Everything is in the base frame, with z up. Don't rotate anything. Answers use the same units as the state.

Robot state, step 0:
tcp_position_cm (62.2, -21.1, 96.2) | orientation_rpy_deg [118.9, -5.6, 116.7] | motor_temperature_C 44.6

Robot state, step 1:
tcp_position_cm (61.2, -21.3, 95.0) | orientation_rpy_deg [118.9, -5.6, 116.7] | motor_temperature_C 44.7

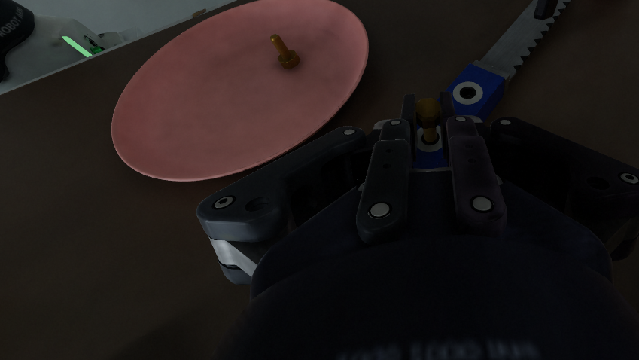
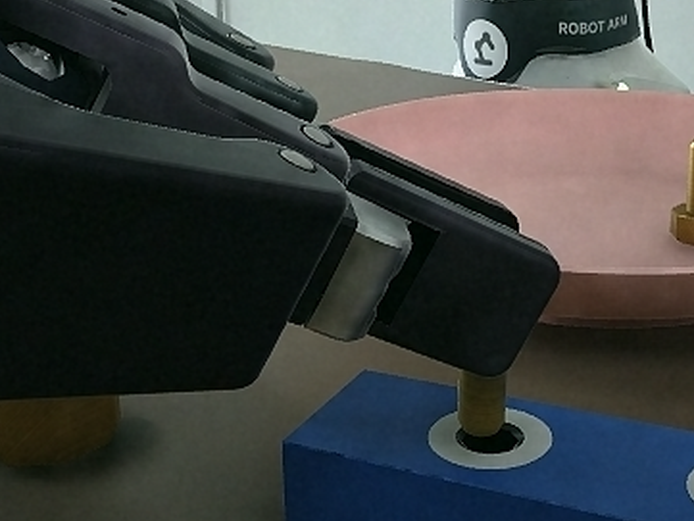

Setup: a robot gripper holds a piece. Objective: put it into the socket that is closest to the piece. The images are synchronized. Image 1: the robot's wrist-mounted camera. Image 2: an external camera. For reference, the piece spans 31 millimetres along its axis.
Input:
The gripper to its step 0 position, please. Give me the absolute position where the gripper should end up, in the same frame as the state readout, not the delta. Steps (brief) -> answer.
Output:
Now at (61.2, -21.3, 95.0)
Move by (1.0, 0.2, 1.2)
x: 61.2 + 1.0 = 62.2
y: -21.3 + 0.2 = -21.1
z: 95.0 + 1.2 = 96.2
So: (62.2, -21.1, 96.2)

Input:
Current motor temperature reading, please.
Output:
44.7 C

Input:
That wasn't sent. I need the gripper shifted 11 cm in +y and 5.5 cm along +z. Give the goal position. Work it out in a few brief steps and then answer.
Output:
Now at (61.2, -21.3, 95.0)
Move by (0.0, 11.0, 5.5)
x: 61.2 + 0.0 = 61.2
y: -21.3 + 11.0 = -10.3
z: 95.0 + 5.5 = 100.5
So: (61.2, -10.3, 100.5)

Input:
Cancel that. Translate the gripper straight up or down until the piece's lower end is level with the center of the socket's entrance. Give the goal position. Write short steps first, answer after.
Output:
Now at (61.2, -21.3, 95.0)
Move by (0.0, 0.0, -0.2)
x: 61.2 + 0.0 = 61.2
y: -21.3 + 0.0 = -21.3
z: 95.0 - 0.2 = 94.8
So: (61.2, -21.3, 94.8)
